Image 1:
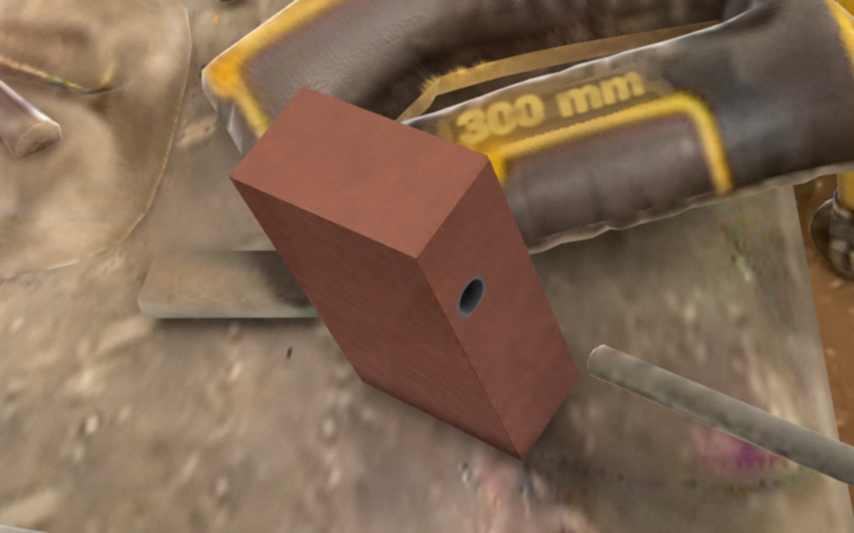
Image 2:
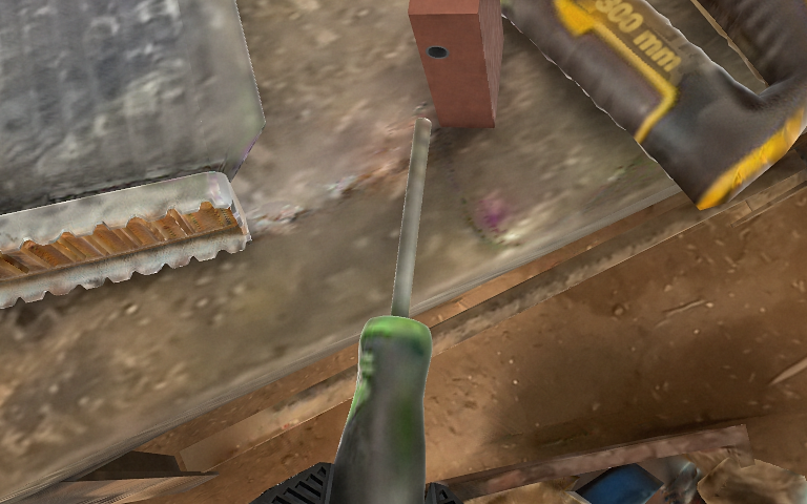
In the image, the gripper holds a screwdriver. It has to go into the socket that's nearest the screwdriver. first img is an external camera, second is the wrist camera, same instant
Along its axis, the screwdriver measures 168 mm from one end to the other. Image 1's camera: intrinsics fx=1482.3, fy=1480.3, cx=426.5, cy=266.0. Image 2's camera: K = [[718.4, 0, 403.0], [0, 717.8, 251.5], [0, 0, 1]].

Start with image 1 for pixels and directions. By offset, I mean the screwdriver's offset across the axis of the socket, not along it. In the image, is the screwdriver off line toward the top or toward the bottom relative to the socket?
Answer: Toward the bottom
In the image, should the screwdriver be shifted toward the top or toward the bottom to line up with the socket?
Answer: Toward the top
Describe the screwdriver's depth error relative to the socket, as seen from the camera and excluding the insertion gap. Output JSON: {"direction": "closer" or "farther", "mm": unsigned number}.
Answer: {"direction": "closer", "mm": 1.0}
